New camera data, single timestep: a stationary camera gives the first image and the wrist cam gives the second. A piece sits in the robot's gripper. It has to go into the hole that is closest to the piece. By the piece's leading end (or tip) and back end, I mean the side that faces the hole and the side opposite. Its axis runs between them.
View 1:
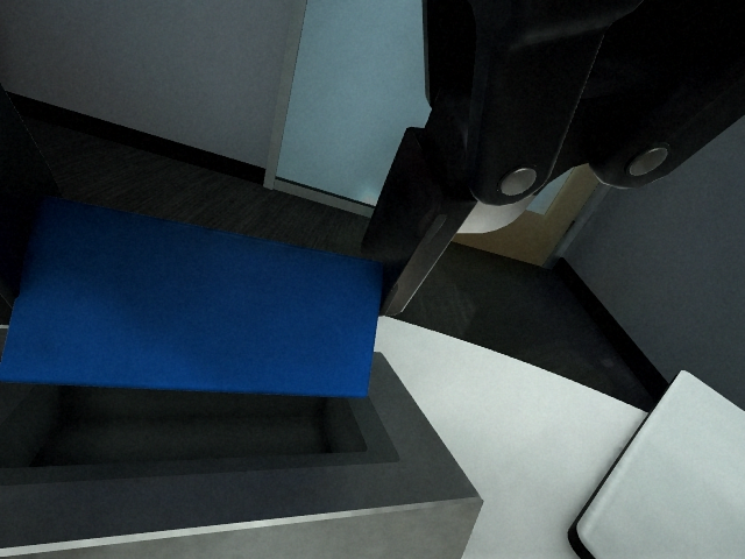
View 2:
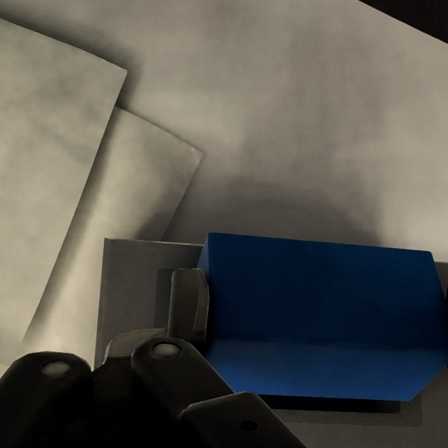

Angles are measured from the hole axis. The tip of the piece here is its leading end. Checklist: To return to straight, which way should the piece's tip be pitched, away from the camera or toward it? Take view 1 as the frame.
The tip should be pitched 20° away from the camera.
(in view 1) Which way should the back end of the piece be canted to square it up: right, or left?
It should be canted left.
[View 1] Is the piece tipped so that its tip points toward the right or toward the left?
Its tip points toward the left.
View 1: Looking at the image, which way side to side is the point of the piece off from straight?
Left
